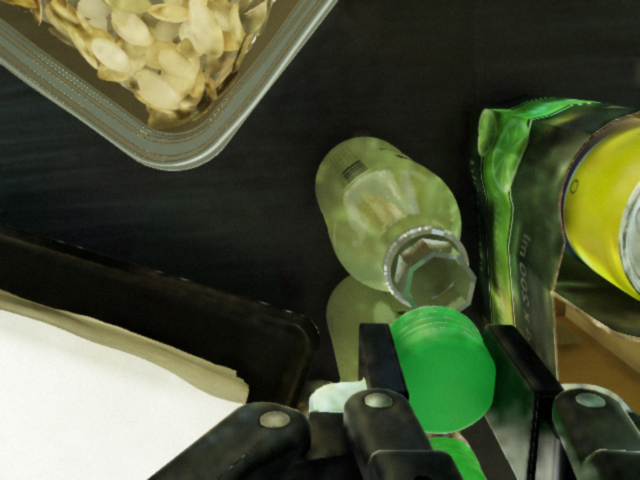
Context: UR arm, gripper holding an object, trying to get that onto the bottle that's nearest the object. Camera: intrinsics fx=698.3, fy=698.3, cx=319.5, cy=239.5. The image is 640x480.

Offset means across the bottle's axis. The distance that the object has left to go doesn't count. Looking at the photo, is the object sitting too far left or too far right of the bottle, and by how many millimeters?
Too far left, 7 mm

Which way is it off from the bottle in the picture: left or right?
Left

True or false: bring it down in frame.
False

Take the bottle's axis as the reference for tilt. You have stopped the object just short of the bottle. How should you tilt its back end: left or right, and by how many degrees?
Right, 3°

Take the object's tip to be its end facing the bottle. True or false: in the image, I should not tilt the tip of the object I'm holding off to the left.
False

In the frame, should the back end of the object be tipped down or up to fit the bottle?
up

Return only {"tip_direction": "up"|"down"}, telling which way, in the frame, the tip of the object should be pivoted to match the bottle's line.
{"tip_direction": "down"}
